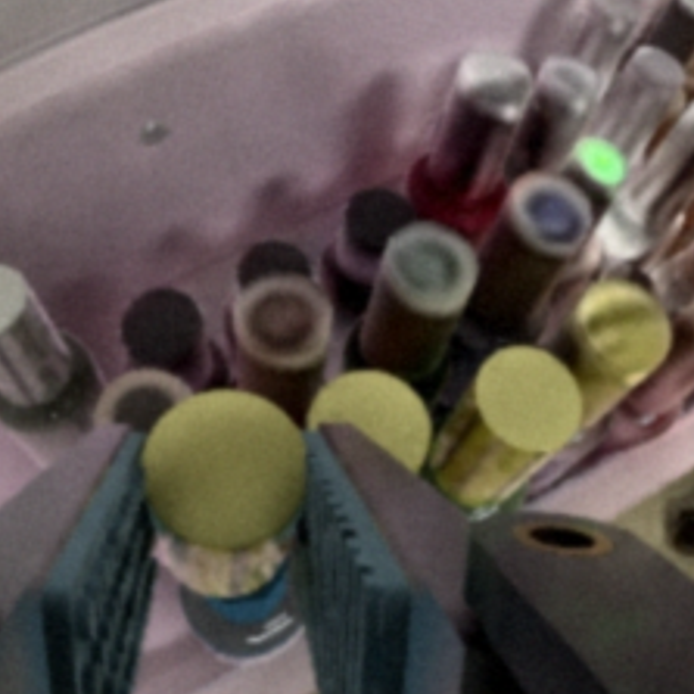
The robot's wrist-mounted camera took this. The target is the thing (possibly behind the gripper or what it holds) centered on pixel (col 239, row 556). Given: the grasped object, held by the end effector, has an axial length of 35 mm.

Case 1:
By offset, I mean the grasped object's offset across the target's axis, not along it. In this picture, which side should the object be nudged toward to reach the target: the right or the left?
It should be nudged toward the right.
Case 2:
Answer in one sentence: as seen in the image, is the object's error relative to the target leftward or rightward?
Its error is leftward.
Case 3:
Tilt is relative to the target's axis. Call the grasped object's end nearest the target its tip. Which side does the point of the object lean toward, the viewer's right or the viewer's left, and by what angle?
The viewer's left, 3°
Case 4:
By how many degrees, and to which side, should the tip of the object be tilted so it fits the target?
3° to the right
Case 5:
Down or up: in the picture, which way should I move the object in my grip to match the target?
down
